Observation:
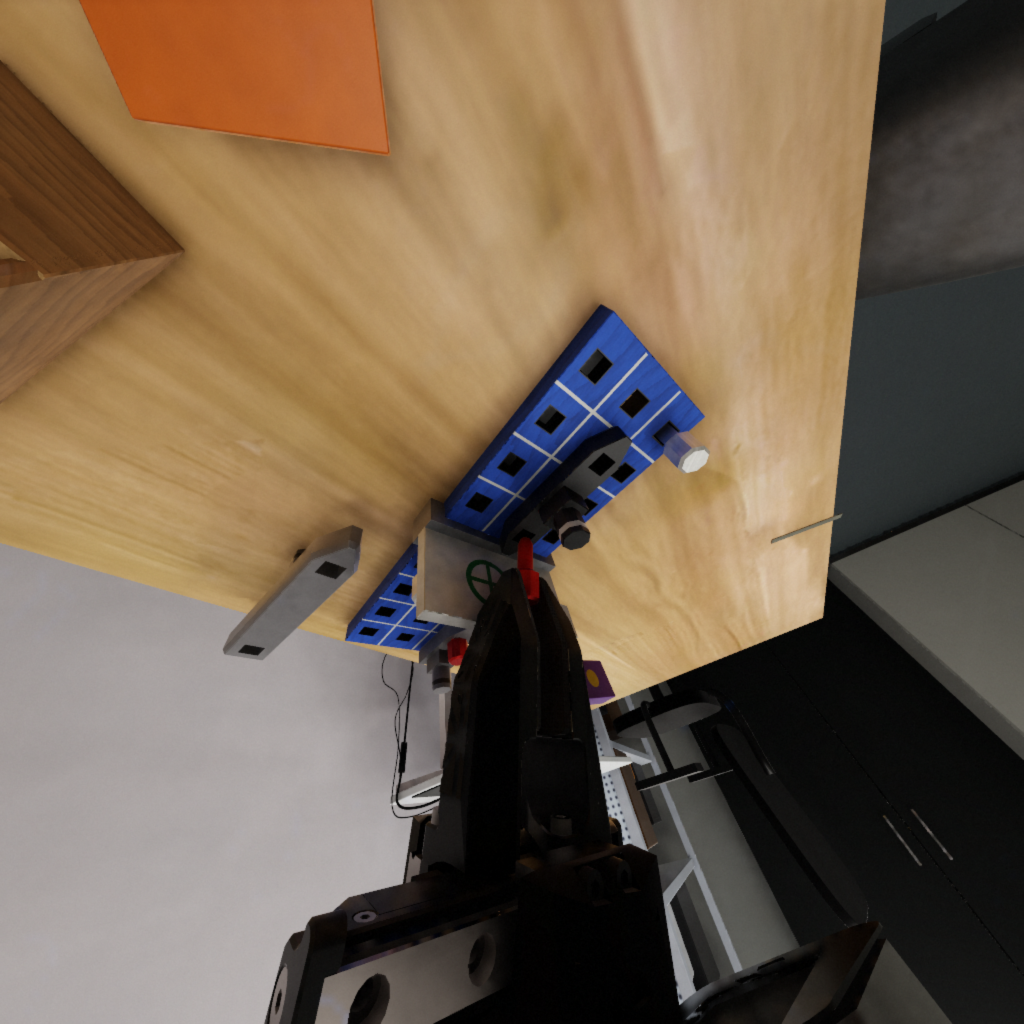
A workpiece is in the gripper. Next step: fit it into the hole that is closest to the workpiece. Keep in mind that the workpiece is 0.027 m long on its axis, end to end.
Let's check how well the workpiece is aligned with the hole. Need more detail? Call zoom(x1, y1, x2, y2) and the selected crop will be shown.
zoom(470, 510, 570, 610)
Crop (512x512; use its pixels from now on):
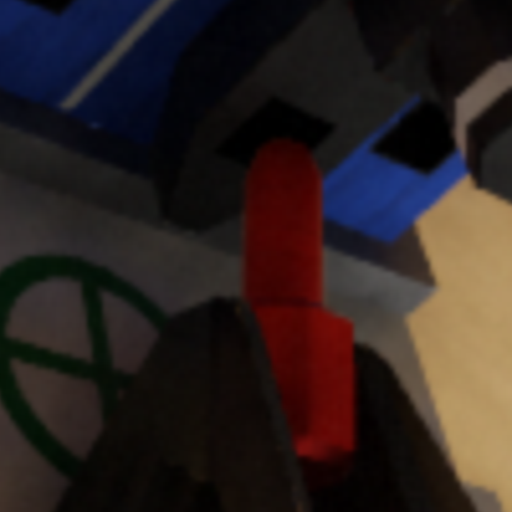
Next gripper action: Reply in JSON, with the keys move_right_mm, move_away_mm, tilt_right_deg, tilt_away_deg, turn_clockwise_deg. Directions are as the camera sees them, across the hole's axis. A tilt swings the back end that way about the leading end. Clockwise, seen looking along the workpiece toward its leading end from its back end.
{"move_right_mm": -0.4, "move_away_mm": 0.4, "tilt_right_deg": 15, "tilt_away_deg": -12, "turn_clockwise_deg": 0}
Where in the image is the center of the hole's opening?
[276, 139]
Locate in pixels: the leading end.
[284, 149]
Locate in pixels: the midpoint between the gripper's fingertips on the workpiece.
[281, 328]
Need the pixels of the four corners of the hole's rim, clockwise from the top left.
[212, 151], [272, 94], [339, 126], [279, 181]
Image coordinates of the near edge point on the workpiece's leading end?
[278, 134]
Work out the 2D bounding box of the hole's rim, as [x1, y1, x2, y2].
[212, 94, 339, 181]
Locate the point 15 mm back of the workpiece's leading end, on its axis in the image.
[282, 320]
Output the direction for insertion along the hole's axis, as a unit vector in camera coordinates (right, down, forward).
[-0.19, -0.67, 0.72]
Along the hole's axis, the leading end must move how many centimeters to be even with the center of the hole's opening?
0.2 cm
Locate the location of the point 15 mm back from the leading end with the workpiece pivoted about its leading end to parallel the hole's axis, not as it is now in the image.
[326, 293]
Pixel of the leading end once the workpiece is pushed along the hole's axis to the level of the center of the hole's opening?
[279, 135]
